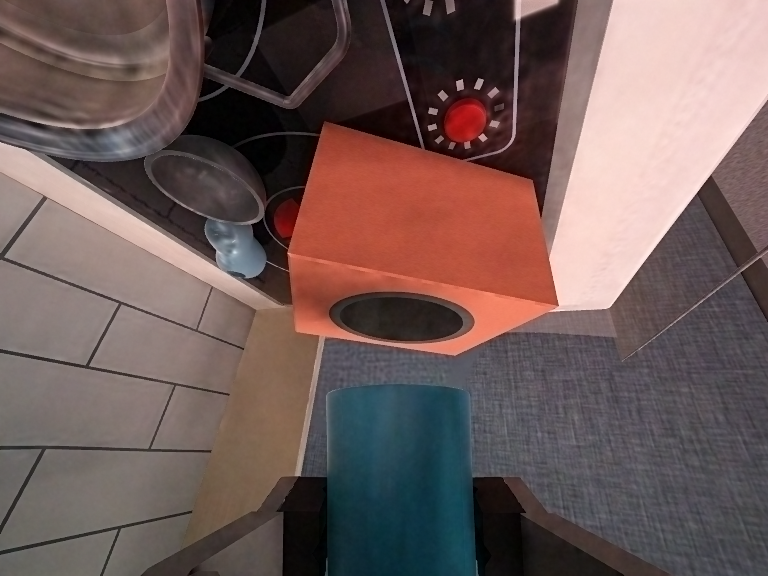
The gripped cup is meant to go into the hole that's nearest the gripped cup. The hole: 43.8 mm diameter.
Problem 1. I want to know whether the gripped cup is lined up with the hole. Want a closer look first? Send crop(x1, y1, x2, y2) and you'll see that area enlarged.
crop(200, 136, 640, 576)
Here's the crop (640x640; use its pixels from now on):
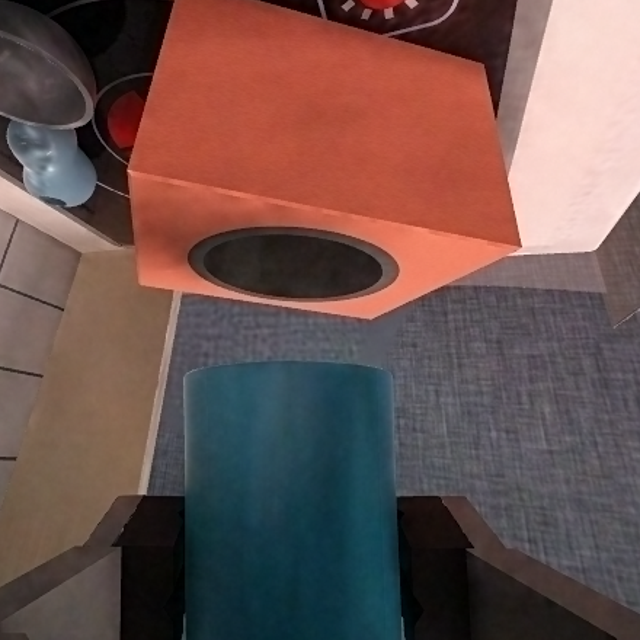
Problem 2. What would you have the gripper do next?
Swing the gripped cup's back end 5° left, pivoting on its leading end. Shift the gripped cup 0.6 cm farther from the camera. Then push it straight in.
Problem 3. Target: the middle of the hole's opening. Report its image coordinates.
x=291, y=272
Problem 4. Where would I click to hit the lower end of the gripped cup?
x=287, y=377
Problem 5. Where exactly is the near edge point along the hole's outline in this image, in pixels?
x=293, y=234
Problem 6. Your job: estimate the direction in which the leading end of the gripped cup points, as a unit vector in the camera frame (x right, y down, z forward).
[0.00, -0.88, 0.47]
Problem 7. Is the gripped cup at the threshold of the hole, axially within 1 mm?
no
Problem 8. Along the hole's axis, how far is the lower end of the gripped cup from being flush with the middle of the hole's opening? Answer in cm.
2.5 cm
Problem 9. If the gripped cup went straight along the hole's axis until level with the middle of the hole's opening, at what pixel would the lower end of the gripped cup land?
x=293, y=264
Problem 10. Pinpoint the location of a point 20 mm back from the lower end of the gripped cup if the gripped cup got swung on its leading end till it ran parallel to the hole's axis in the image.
x=280, y=491
